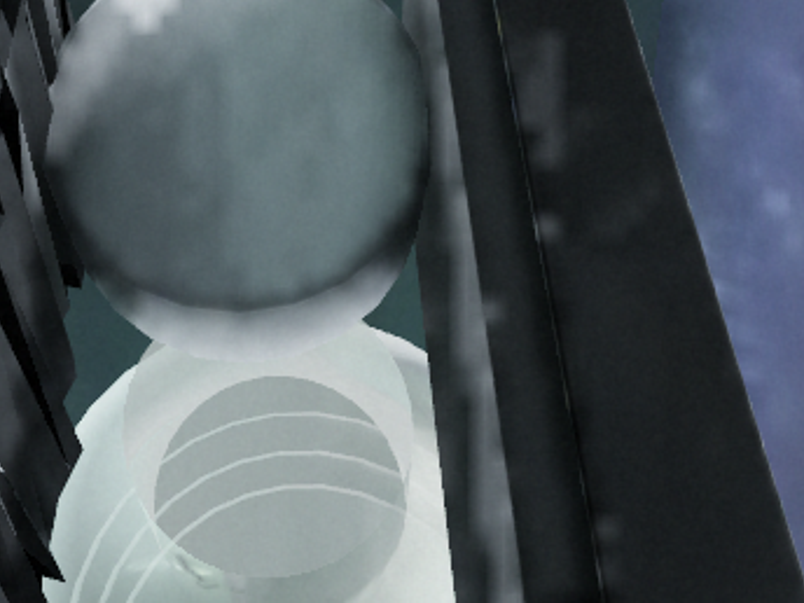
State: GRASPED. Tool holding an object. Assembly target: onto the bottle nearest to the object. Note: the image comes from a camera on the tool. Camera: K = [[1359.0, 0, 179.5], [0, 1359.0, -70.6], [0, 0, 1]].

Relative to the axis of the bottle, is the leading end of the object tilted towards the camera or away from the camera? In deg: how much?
7° away
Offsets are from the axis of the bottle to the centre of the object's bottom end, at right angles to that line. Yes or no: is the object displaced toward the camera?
No
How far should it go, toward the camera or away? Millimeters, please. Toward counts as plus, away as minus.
+10.9 mm
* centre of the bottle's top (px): [266, 421]
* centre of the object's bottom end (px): [243, 187]
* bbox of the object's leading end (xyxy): [68, 29, 420, 367]
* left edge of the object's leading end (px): [69, 212]
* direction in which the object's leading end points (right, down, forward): [0.08, 0.51, 0.86]
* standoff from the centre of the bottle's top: 16.8 mm
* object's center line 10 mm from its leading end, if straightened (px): [232, 115]
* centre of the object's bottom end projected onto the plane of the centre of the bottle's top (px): [257, 284]
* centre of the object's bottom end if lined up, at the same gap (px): [252, 337]
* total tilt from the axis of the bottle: 7°
